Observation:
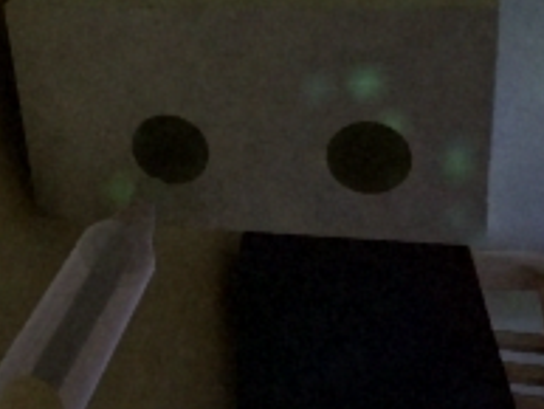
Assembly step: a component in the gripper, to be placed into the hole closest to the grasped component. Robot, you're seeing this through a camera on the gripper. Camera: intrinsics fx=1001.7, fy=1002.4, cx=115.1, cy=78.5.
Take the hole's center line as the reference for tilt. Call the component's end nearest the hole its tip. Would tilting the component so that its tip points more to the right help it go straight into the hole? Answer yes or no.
no
